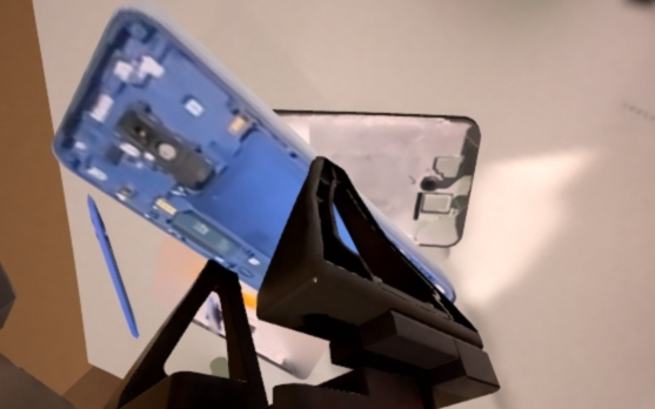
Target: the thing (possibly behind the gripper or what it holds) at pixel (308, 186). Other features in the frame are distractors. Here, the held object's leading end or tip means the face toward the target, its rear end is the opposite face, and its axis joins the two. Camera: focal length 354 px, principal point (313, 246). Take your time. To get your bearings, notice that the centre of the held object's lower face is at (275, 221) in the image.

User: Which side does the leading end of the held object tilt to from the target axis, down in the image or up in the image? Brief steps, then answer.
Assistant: Leading end at (275, 221)
10 mm back along its center line: (270, 235)
If it were straight, that would be at (266, 231)
The difference has a component of 3.7 px down in the image
At about 2.01 px/mm, that's 3.7 / 2.01 = 1.8 mm
Its rear end leans asin(1.8 / 10) = 10° that way, so its leading end points up in the image
Answer: Up
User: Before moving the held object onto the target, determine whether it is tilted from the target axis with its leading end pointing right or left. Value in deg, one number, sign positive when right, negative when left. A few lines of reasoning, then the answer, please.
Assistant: Leading end at (275, 221)
10 mm back along its center line: (270, 235)
If it were straight, that would be at (266, 231)
The difference has a component of 3.7 px right
At about 2.12 px/mm, that's 3.7 / 2.12 = 1.7 mm
Its rear end leans asin(1.7 / 10) = 10° that way, so its leading end points left
Answer: -10
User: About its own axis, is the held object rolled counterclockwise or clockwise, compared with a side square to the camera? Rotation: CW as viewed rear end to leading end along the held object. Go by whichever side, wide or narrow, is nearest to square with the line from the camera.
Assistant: Clockwise
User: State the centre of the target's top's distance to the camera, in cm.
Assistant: 20.7 cm
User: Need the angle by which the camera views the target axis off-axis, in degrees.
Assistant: 28
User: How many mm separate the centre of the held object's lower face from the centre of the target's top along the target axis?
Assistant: 49.4 mm
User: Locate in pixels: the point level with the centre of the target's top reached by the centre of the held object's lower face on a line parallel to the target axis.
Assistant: (309, 184)
